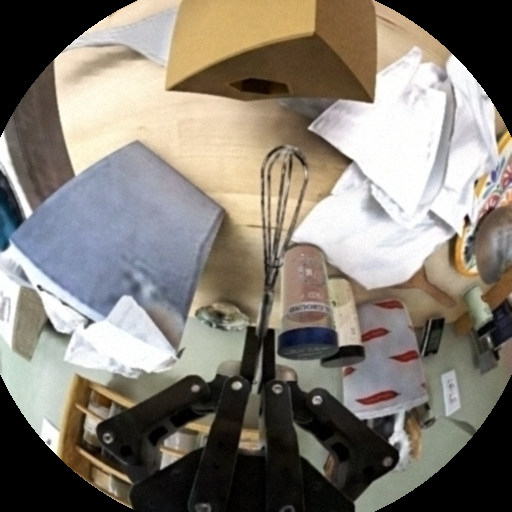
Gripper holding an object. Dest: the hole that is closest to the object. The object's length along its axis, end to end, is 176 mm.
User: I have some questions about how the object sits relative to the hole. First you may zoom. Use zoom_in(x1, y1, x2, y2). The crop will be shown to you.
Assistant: zoom_in(130, 0, 440, 310)
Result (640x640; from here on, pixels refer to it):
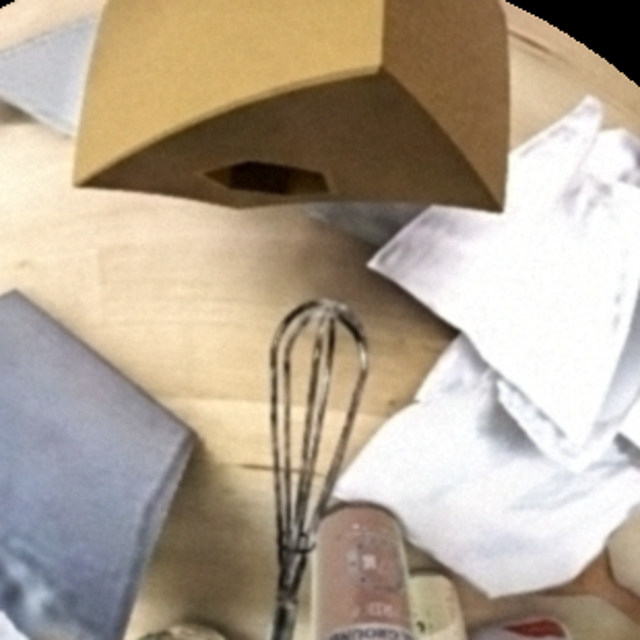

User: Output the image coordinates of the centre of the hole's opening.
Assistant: [269, 180]

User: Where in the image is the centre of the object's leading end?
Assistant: [329, 300]

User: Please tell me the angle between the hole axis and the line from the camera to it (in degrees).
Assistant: 74

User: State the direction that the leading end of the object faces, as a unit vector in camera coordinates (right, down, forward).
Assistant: [0.10, -0.87, -0.49]

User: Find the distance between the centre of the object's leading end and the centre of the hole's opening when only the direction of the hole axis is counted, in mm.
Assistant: 21.2

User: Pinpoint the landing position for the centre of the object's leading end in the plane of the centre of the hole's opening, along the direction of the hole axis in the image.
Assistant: [342, 188]

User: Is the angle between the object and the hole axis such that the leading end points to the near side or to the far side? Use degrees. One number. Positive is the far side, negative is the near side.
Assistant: 4

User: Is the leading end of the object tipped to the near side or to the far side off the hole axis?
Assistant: far side

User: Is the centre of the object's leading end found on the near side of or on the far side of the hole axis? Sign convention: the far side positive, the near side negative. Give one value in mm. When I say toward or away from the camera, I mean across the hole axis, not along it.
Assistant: -0.2
